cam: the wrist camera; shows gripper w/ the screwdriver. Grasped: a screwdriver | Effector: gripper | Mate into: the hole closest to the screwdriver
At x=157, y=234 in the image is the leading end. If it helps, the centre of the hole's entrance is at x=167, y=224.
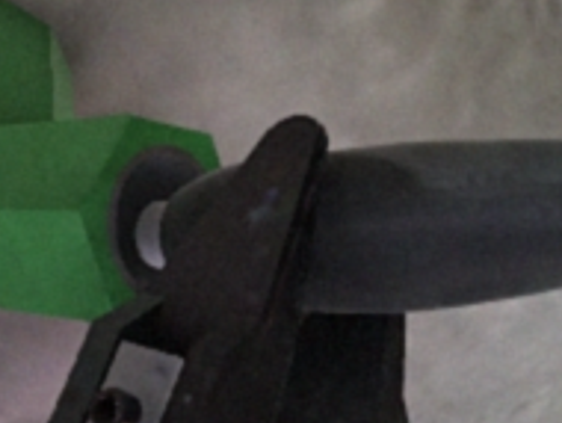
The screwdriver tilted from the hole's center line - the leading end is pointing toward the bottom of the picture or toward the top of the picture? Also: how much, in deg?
0°
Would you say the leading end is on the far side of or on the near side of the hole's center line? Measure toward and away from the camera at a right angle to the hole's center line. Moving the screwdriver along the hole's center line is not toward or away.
near side
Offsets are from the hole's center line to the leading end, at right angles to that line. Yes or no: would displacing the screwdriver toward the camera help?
No
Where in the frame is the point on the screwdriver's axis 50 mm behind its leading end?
x=456, y=223
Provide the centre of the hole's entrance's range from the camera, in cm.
15.0 cm
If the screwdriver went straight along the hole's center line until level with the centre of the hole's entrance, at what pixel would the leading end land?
x=151, y=234
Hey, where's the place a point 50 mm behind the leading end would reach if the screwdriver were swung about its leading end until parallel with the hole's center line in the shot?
x=455, y=224
